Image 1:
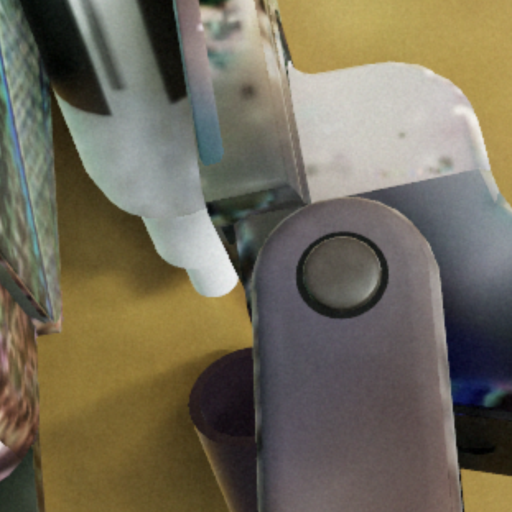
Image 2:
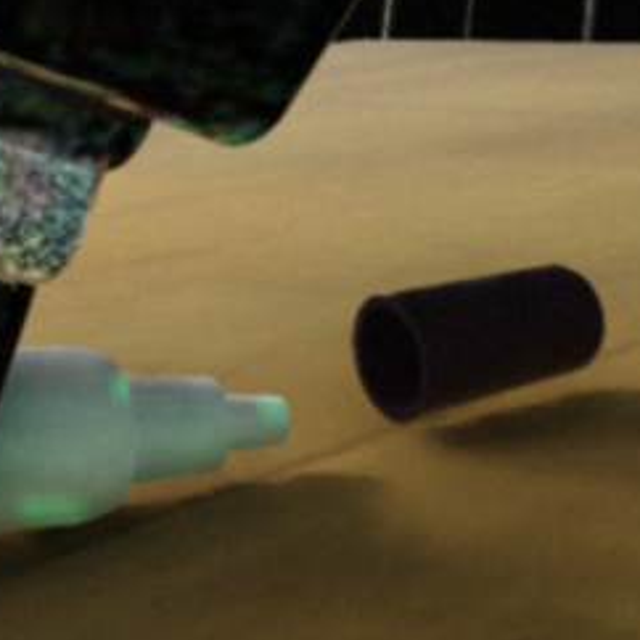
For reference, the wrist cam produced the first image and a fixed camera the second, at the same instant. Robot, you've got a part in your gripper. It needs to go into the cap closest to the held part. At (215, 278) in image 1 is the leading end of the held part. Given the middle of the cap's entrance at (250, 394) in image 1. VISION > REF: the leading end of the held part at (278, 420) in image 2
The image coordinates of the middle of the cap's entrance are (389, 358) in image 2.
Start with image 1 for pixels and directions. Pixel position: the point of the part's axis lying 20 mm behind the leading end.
(175, 157)
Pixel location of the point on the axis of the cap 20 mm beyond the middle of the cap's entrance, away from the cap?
(209, 269)
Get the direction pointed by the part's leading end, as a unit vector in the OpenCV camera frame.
[0.20, 0.67, 0.72]
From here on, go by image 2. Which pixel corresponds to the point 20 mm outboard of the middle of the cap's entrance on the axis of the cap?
(234, 395)
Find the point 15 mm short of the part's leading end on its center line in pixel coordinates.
(150, 429)
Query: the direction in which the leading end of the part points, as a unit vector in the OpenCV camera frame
[0.87, 0.04, 0.49]
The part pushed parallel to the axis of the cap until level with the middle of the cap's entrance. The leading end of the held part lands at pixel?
(393, 391)
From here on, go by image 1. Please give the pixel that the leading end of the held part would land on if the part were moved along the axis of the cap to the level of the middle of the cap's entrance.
(245, 371)
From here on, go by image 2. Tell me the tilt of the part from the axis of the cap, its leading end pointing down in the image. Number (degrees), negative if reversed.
+9
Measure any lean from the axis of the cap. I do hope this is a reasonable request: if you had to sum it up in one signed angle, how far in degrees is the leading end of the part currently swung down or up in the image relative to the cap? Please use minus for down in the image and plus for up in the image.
-9°
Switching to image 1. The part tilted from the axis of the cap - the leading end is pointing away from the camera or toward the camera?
away
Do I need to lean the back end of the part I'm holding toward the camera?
No.
